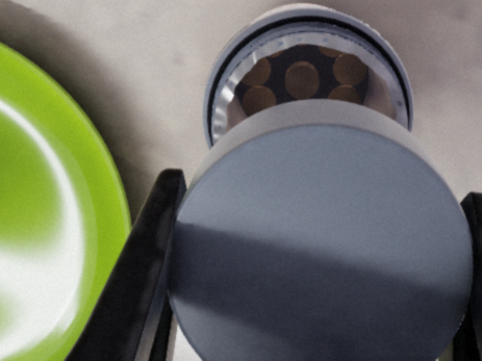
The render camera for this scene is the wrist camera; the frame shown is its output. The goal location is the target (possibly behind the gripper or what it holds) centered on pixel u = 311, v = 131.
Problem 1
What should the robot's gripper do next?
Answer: Swing the held lid's rear end 3° up in the image, pivoting on its leading end. Shift the held lid 14 mm up in the image. Then push it straight on.
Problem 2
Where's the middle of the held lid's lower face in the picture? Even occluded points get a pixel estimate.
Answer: (318, 231)
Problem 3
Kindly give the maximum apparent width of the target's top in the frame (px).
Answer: 197
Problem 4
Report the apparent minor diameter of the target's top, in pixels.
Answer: 191
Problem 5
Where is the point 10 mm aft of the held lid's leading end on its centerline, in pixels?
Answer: (319, 254)
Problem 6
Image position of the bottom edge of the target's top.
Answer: (311, 226)
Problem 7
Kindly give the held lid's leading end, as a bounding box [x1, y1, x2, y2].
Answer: [183, 99, 453, 353]
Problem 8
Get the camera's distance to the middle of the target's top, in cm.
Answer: 14.9 cm
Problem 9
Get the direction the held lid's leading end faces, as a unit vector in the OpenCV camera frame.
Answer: [-0.01, -0.22, 0.98]
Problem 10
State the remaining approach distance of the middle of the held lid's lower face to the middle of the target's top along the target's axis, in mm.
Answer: Unclear when looking along the axis: roughly 11 to 27 mm. A side view would help.
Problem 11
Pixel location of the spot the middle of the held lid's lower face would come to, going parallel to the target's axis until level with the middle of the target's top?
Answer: (313, 198)
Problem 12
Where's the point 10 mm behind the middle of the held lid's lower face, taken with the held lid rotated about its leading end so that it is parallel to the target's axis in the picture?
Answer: (320, 251)
